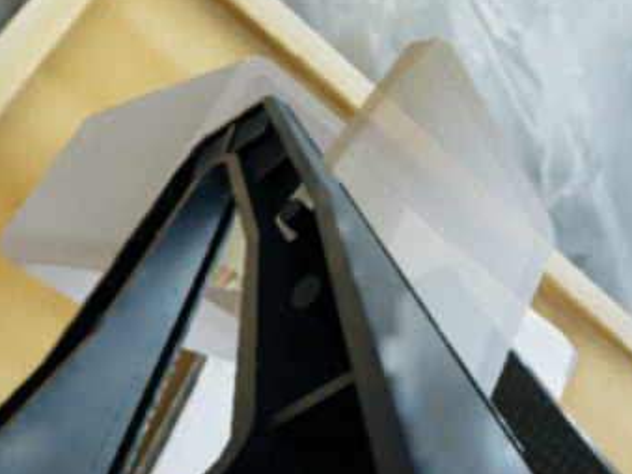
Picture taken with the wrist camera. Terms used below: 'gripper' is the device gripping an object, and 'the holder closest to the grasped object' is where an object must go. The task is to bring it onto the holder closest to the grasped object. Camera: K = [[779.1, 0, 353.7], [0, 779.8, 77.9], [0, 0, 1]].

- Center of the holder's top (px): (286, 218)
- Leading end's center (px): (426, 237)
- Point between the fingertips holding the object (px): (339, 217)
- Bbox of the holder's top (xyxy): [110, 42, 419, 398]
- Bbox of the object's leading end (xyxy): [258, 26, 539, 470]
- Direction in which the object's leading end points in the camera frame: [-0.73, 0.13, 0.67]
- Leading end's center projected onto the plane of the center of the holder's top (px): (305, 235)
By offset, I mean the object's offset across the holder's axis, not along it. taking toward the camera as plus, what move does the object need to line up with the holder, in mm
+3.5 mm
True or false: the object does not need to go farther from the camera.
True
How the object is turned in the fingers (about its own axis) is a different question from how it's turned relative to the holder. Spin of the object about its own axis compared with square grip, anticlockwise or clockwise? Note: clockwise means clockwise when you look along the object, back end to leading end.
Clockwise
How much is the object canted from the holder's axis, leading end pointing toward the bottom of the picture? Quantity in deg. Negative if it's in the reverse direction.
0.2
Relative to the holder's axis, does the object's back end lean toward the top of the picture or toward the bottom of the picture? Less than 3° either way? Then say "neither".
neither
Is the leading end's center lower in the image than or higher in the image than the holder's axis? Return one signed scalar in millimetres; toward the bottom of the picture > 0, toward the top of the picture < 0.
2.7
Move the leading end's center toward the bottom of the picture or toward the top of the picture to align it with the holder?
Up
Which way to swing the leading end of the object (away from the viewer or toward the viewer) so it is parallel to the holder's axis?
Away
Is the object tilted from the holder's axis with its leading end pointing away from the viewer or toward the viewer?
Toward
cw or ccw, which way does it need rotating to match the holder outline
ccw
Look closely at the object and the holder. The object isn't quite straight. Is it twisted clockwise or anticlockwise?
clockwise
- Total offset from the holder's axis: 4.4 mm
